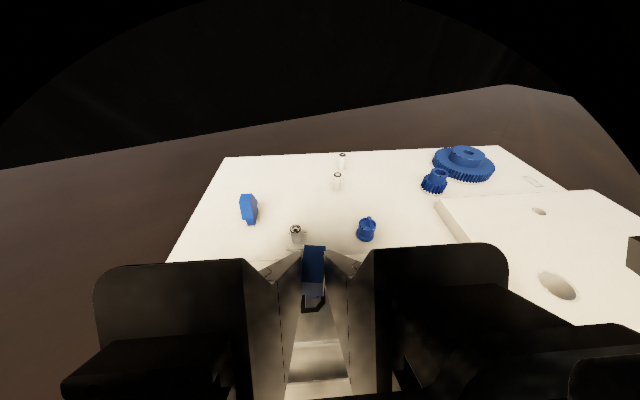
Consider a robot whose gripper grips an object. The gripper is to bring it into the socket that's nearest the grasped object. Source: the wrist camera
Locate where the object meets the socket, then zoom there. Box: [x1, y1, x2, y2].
[270, 260, 370, 360]
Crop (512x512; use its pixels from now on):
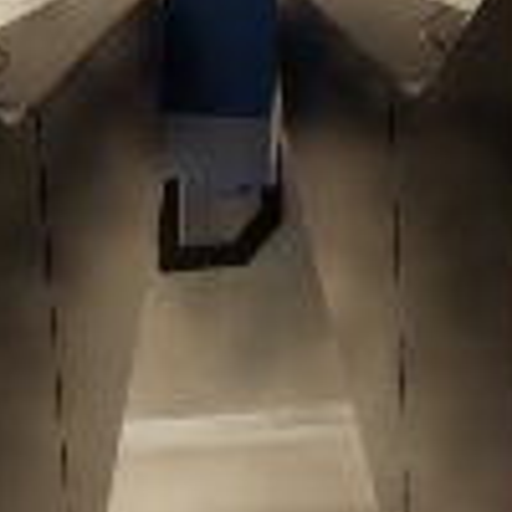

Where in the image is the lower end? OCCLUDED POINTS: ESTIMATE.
(231, 125)

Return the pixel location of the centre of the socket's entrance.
(218, 161)

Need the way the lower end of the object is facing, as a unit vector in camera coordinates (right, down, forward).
[0.02, 0.73, 0.68]

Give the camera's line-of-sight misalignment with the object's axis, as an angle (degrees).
23°

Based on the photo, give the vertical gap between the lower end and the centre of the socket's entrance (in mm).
6.4 mm

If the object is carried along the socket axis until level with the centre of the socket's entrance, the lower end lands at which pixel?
(232, 146)

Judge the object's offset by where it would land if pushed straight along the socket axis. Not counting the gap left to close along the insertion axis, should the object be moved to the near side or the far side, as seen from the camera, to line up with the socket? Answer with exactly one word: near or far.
near

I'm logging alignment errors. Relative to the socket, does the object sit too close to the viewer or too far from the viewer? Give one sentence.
It sits too far from the viewer.
